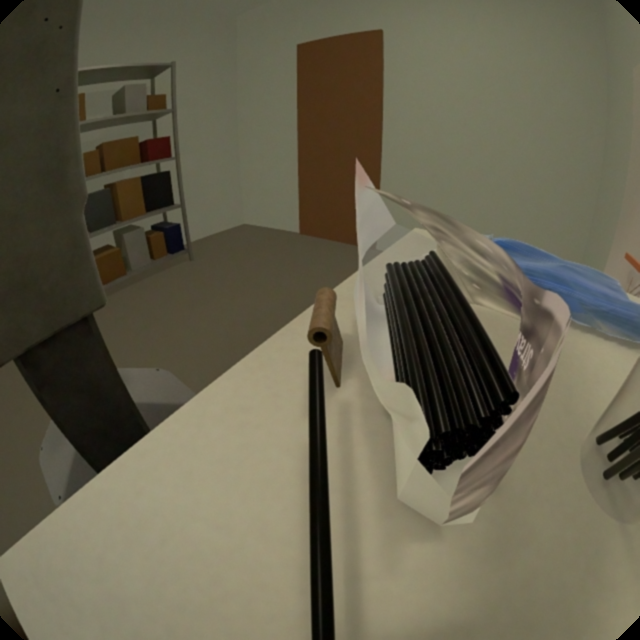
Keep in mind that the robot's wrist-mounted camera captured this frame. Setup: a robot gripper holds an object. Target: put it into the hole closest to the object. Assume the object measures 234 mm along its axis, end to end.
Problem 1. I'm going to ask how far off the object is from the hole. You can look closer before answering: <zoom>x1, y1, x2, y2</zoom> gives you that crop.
<zoom>280, 310, 380, 410</zoom>
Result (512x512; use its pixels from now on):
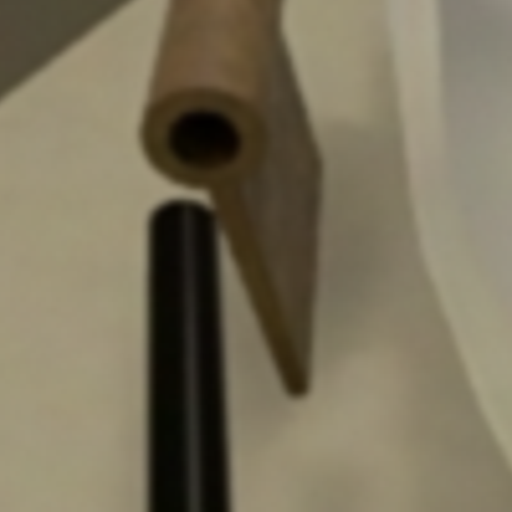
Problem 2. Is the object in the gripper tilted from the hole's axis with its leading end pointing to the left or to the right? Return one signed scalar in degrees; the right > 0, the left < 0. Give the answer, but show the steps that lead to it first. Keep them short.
Leading end at x=183, y=224
30 mm back along its center line: x=187, y=420
If it were straight, that would be at x=153, y=402
The difference has a component of 37.1 px to the right
At about 9.45 px/mm, that's 37.1 / 9.45 = 3.9 mm
Its back end leans asin(3.9 / 30) = 7° that way, so its leading end points to the left
=> -7
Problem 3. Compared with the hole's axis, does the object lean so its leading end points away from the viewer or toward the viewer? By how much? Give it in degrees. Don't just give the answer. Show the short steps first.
Leading end at x=183, y=224
30 mm back along its center line: x=187, y=420
If it were straight, that would be at x=153, y=402
The difference has a component of 14.4 px away from the viewer
At about 6.44 px/mm, that's 14.4 / 6.44 = 2.2 mm
Its back end leans asin(2.2 / 30) = 4° that way, so its leading end points toward the viewer
=> toward, 4 degrees
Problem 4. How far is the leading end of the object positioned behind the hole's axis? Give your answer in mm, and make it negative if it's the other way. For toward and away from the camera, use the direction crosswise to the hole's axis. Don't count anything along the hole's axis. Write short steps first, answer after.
Leading end at x=183, y=224, hole at x=204, y=140
Gap along the axis ≈ 24.1 mm
Pushed straight in, it lands at x=202, y=110
Its miss has a component of 29.3 px toward the viewer
Scale that way ≈ 6.06 px/mm
Offset = 29.3 / 6.06 = 4.8 mm
=> -4.8
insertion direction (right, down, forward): [0.09, -0.54, 0.84]
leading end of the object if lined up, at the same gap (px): x=185, y=255
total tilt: 9 degrees
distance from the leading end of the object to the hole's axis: 4.9 mm
